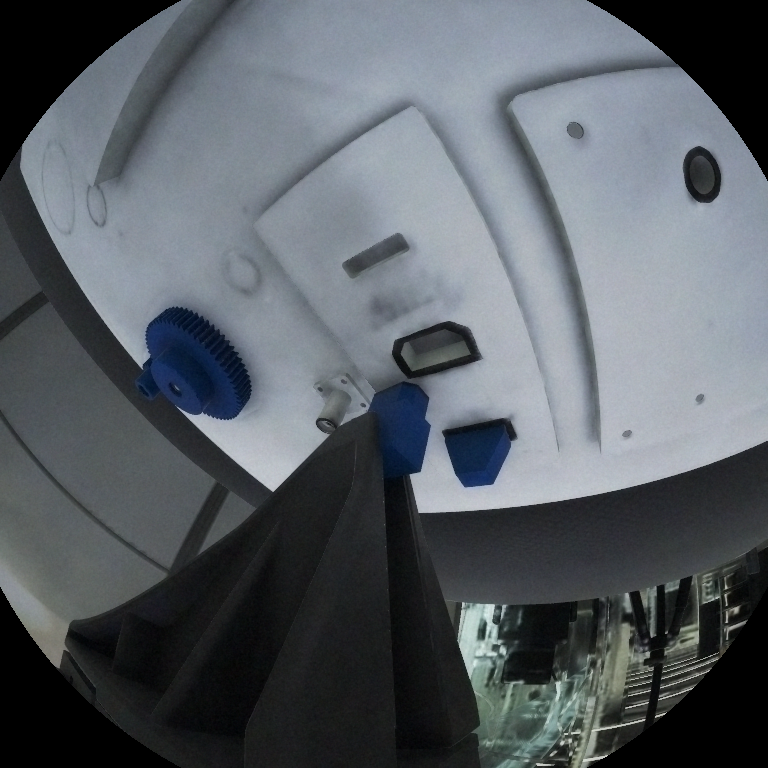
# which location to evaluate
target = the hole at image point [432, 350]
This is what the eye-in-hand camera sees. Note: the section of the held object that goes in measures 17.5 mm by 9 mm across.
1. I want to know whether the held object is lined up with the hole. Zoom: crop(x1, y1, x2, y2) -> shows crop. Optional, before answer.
crop(310, 270, 510, 470)
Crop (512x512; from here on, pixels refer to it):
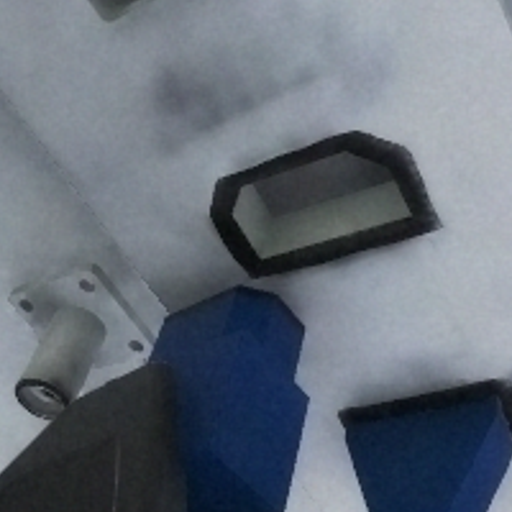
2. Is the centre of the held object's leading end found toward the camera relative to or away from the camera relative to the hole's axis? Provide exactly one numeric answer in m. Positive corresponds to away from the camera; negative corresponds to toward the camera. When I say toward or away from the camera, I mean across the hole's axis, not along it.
0.0187
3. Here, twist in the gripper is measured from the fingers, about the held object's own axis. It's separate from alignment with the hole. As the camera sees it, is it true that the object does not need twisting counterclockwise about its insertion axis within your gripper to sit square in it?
Yes
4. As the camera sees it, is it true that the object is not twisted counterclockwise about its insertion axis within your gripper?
No
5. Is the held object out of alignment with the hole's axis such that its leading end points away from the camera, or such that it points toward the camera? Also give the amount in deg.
0°
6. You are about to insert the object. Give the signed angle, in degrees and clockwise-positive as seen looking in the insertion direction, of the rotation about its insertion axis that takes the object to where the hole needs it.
+8°
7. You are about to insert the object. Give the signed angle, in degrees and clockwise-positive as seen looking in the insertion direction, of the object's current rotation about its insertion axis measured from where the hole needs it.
-8°
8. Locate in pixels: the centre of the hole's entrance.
[313, 206]
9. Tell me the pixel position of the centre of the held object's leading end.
[224, 326]
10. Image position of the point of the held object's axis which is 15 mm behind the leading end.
[191, 425]
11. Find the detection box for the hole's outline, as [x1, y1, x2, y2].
[232, 154, 409, 263]
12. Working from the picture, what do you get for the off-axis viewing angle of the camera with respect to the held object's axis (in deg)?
47°
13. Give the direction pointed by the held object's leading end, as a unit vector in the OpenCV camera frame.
[0.26, -0.67, 0.70]
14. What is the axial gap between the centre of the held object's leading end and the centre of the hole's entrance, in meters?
0.0024 m
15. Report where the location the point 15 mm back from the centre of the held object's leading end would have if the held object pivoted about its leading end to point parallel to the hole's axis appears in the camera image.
[191, 425]
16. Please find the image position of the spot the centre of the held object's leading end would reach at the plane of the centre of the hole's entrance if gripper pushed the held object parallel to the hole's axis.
[229, 312]
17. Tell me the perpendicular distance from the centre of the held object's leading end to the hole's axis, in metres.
0.0195 m
